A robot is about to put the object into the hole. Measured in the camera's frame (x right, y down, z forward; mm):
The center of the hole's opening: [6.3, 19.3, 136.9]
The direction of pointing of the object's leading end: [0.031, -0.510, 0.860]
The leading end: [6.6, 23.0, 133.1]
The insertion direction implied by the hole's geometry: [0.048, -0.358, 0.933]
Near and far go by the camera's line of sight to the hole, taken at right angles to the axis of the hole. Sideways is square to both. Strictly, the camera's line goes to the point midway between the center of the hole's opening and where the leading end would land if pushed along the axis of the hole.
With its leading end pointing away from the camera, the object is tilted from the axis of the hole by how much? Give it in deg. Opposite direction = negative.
-10
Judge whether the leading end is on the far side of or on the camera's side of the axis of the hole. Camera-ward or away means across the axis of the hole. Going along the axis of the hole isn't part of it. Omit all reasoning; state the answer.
far side
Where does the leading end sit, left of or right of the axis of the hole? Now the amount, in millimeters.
right, 0.5 mm
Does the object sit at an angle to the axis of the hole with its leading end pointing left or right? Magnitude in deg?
left, 1 degree
